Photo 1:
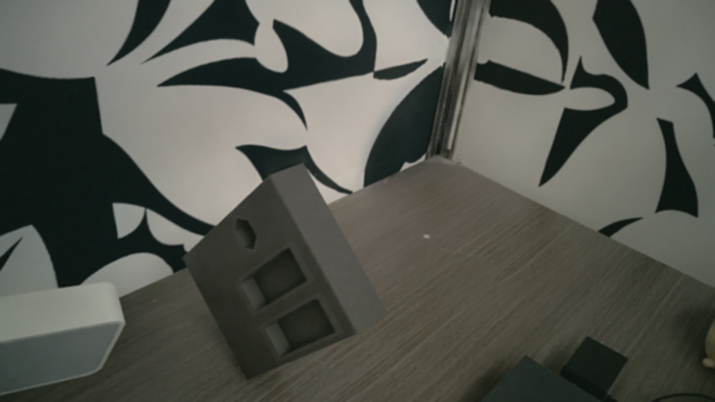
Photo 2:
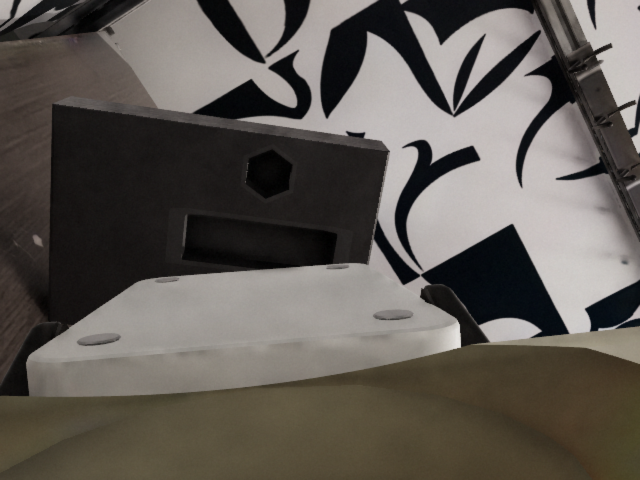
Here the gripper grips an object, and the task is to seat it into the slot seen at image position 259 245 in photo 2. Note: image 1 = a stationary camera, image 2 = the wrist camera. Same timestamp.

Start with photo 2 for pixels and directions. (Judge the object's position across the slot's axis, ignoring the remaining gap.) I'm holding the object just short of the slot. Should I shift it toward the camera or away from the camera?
I should shift it away from the camera.

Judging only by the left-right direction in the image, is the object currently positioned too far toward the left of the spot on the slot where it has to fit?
No

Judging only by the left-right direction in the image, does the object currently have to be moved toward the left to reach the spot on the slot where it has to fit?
Yes

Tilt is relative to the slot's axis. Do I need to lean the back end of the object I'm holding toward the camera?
No.

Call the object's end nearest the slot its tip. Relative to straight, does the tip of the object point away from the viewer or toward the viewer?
away

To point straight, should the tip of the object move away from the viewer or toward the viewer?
toward

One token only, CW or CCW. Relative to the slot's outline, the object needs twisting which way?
CW

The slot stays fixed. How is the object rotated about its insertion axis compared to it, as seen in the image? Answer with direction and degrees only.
counterclockwise 11 degrees
